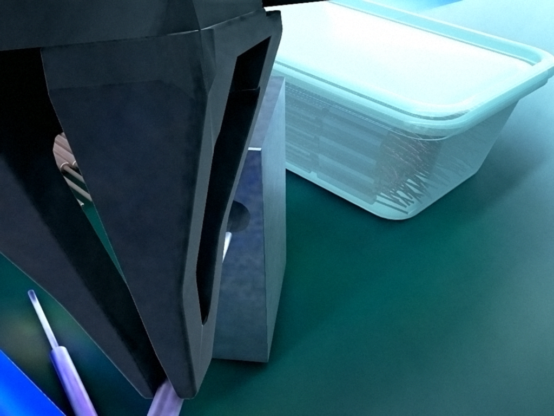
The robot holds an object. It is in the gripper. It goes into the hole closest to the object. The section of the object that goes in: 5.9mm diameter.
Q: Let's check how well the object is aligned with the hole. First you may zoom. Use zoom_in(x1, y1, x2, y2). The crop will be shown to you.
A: zoom_in(190, 160, 290, 260)
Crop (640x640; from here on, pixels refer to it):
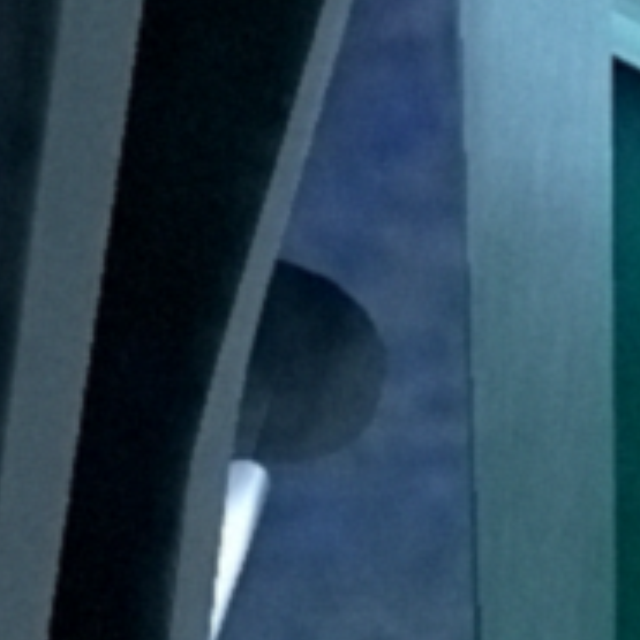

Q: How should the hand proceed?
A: It's lined up and straight, so push it straight in.

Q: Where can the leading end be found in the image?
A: [247, 475]

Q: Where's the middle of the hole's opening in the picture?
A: [267, 362]

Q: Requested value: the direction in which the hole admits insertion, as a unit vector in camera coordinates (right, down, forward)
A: [0.12, -0.53, 0.84]

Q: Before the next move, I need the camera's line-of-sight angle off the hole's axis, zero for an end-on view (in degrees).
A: 35

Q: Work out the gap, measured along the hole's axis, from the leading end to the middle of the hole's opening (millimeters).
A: 7.1

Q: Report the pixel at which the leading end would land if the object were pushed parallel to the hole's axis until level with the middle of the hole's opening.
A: [275, 392]
